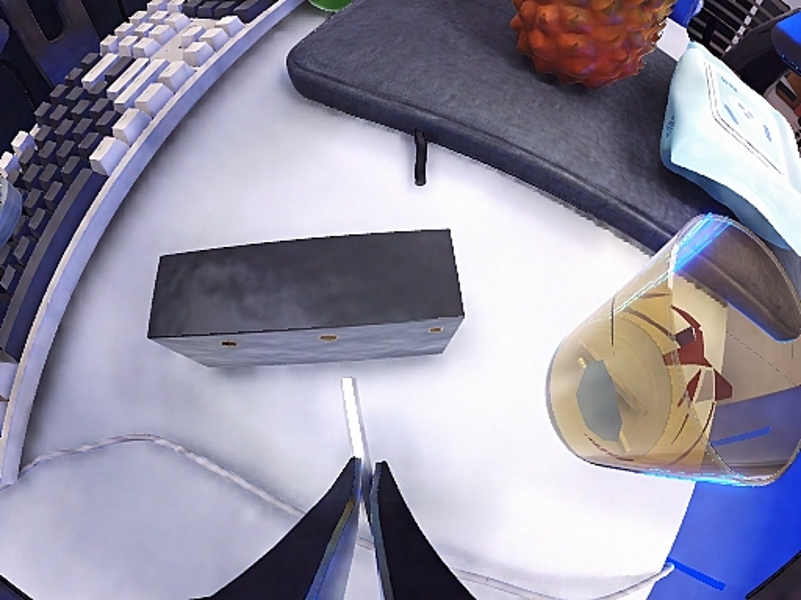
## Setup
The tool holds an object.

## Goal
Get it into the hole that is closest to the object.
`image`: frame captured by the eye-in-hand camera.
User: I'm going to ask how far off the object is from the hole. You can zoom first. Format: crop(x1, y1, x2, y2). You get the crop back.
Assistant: crop(250, 300, 410, 460)
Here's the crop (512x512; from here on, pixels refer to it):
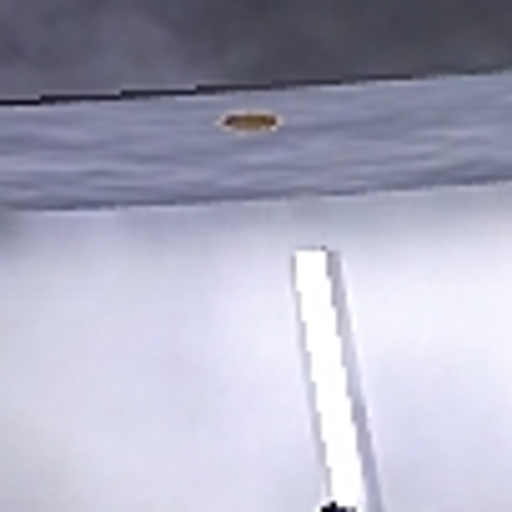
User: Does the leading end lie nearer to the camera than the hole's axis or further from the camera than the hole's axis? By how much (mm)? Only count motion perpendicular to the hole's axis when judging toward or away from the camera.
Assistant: 1.1 mm nearer
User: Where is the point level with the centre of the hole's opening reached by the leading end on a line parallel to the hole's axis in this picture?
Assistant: x=304, y=117
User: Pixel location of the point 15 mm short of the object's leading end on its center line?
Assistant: x=336, y=404
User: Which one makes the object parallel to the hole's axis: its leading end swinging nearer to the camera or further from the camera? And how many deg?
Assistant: 3 degrees nearer
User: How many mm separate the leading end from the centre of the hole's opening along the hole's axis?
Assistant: 14.1 mm
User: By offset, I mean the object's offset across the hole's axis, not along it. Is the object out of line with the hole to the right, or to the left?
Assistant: right
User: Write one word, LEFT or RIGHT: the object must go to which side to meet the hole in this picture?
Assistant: LEFT
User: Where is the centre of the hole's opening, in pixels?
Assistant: x=250, y=122
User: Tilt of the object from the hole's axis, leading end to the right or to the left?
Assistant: Left
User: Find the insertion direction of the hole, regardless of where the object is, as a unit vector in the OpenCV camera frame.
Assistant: [-0.09, -0.93, 0.36]
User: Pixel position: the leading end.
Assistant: x=311, y=254
